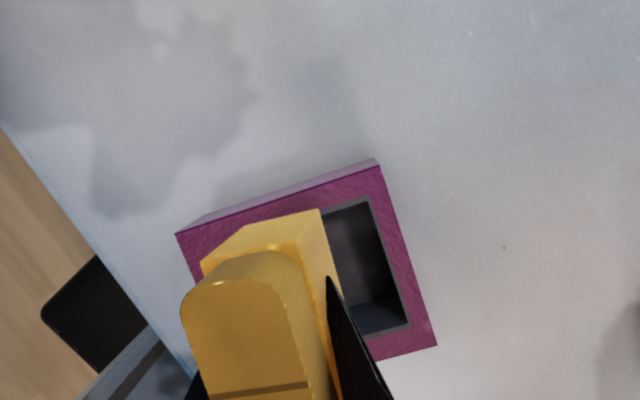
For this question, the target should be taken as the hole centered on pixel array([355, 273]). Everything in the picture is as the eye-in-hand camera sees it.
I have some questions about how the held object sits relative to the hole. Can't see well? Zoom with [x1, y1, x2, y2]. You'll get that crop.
[130, 70, 460, 400]
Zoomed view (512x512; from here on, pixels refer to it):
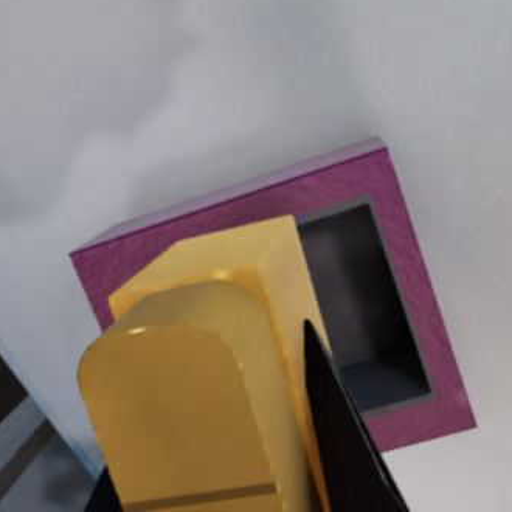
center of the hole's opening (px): [349, 316]
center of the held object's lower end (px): [267, 342]
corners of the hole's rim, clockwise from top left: [264, 236], [368, 202], [431, 392], [332, 420]
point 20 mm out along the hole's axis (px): [351, 344]
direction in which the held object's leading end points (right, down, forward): [0.15, -0.21, 0.97]
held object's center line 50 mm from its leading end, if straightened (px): [233, 467]
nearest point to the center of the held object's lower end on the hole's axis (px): [352, 365]
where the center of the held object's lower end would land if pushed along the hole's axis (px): [279, 297]

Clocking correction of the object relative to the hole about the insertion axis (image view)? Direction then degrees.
CCW 4 deg

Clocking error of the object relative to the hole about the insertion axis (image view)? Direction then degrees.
CW 4 deg

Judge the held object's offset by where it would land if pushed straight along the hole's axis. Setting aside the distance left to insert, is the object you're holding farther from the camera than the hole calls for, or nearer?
Nearer

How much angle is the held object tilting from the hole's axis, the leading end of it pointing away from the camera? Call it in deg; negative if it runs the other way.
-1

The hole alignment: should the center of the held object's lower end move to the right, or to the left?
right

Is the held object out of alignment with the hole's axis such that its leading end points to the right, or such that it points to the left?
right

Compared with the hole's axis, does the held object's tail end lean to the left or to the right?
left
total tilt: 5 degrees
